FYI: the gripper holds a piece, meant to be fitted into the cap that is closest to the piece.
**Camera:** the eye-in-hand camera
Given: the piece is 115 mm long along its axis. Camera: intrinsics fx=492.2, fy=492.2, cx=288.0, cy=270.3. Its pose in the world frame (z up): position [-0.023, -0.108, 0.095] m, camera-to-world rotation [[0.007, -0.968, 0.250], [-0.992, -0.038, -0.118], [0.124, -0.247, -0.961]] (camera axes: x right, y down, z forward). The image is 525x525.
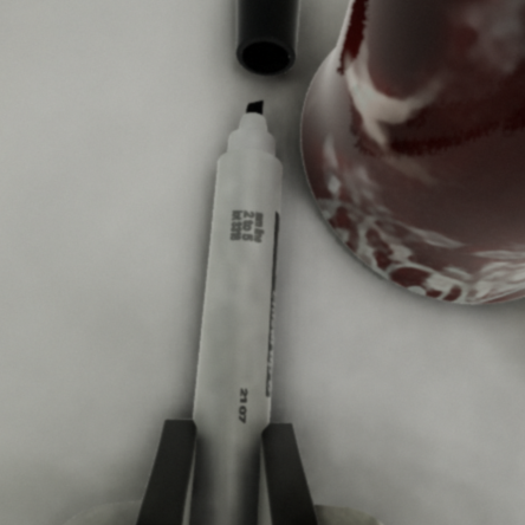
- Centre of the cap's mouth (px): (265, 57)
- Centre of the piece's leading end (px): (256, 101)
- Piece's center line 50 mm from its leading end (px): (244, 279)
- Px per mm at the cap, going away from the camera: 2.4
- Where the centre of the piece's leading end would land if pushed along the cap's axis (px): (259, 57)
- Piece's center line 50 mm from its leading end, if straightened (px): (246, 282)

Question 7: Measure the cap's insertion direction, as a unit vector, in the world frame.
[1.00, -0.03, 0.00]

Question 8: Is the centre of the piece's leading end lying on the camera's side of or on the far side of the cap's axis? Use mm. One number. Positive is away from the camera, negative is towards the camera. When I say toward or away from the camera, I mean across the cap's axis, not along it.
0.2

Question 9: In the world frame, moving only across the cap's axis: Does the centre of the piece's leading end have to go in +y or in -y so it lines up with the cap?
-y

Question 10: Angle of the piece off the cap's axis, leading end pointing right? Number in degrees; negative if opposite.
0.6

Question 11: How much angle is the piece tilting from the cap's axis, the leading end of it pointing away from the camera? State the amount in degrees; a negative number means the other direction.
3.3

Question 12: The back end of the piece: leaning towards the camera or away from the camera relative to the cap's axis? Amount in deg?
Towards, 3.3°

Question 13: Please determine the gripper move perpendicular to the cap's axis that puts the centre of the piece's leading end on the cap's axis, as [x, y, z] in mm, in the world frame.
[-0.1, -1.7, 0.3]
